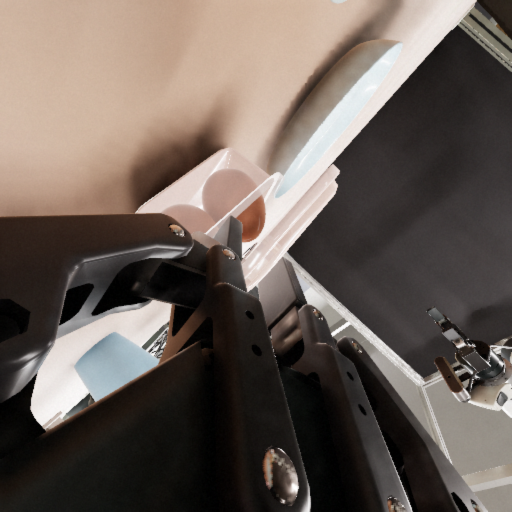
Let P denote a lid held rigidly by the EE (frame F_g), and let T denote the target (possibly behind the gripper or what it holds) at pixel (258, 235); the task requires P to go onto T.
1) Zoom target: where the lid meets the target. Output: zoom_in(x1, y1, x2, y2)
zoom_in(160, 120, 380, 340)
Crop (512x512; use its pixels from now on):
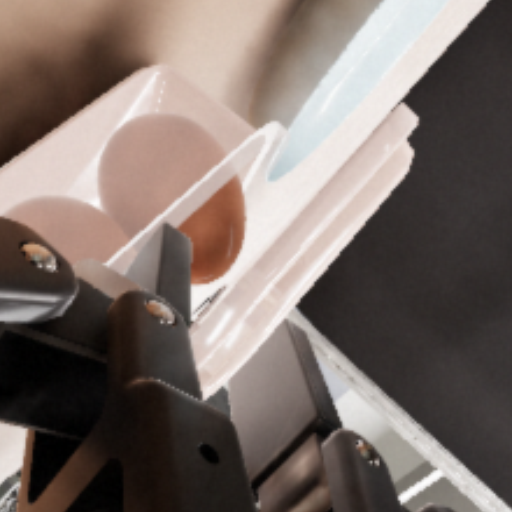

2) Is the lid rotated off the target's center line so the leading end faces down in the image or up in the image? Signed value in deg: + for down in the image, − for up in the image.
+1

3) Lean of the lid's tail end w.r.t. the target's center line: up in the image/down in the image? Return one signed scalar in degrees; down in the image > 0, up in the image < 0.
-1

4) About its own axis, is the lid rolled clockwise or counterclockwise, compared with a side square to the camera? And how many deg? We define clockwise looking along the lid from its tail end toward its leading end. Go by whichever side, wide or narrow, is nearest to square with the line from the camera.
31° clockwise

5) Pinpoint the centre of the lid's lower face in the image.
(243,284)

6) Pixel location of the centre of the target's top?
(228,268)

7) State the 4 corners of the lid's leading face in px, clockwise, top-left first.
(430,70), (276,257), (103,444), (165,349)

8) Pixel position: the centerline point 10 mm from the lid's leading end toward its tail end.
(269,307)

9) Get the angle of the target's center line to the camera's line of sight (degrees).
86

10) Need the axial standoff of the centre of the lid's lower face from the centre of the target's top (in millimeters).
6.5

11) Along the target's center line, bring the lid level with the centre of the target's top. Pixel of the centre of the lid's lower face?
(227,268)
